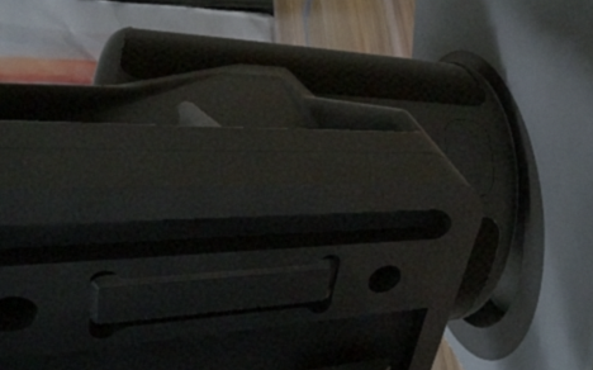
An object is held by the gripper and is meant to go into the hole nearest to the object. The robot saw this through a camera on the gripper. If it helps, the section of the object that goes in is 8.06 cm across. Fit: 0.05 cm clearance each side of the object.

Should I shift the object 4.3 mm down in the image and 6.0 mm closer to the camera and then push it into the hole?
Not yet. That move goes the wrong way. Swing the object's rear end 5 degrees down in the image and 4 degrees farther from the camera, pivoting on its leading end. Move the object 4.3 mm down in the image and 6.0 mm farther from the camera. Then guide it straight in.

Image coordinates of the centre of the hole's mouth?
(459, 199)

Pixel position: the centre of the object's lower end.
(452, 187)

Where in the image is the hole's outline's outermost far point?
(418, 202)

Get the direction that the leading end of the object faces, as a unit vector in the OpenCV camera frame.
[0.93, 0.07, 0.37]

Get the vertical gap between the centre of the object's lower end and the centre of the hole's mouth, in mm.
4.8 mm

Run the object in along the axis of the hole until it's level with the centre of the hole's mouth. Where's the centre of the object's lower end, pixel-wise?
(465, 185)
